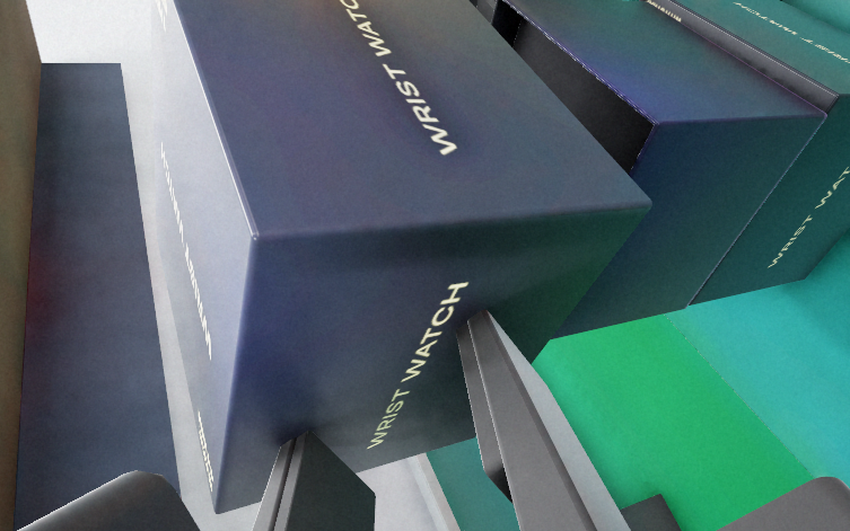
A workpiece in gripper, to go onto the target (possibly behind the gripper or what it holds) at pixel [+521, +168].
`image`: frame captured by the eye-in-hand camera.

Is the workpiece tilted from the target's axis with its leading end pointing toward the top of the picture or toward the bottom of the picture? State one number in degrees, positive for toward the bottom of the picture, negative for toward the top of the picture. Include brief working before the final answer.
Leading end at (460, 214)
50 mm back along its center line: (285, 228)
If it were straight, that would be at (281, 235)
The difference has a component of 6.7 px toward the top of the picture
At about 4.15 px/mm, that's 6.7 / 4.15 = 1.6 mm
Its rear end leans asin(1.6 / 50) = 2° that way, so its leading end points toward the bottom of the picture
Final answer: 2
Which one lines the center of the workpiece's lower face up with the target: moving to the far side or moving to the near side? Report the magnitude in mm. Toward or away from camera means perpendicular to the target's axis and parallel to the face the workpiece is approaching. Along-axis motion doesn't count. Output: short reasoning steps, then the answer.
Leading end at (460, 214), target at (521, 168)
Gap along the axis ≈ 42.0 mm
Pushed straight on, it lands at (579, 201)
Its miss has a component of 55.8 px to the near side
Scale that way ≈ 1.89 px/mm
Offset = 55.8 / 1.89 = 29.5 mm
Final answer: 29.5 mm to the far side
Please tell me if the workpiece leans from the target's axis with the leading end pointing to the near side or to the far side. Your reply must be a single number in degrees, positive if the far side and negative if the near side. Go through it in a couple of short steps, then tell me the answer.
Leading end at (460, 214)
50 mm back along its center line: (285, 228)
If it were straight, that would be at (281, 235)
The difference has a component of 3.3 px to the near side
At about 0.86 px/mm, that's 3.3 / 0.86 = 3.8 mm
Its rear end leans asin(3.8 / 50) = 4° that way, so its leading end points to the far side
Final answer: 4
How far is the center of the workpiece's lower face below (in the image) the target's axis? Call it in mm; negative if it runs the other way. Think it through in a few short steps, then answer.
Leading end at (460, 214), target at (521, 168)
Gap along the axis ≈ 42.0 mm
Pushed straight on, it lands at (579, 201)
Its miss has a component of 38.0 px toward the bottom of the picture
Scale that way ≈ 3.05 px/mm
Offset = 38.0 / 3.05 = 12.5 mm
Final answer: 12.5
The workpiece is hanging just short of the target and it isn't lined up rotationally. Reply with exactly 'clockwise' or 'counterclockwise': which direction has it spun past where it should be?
clockwise
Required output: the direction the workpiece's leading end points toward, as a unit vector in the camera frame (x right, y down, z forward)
[0.87, -0.11, 0.47]
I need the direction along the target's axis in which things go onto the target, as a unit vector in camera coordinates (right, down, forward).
[0.91, -0.14, 0.40]
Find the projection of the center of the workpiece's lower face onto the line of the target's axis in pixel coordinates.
(413, 177)
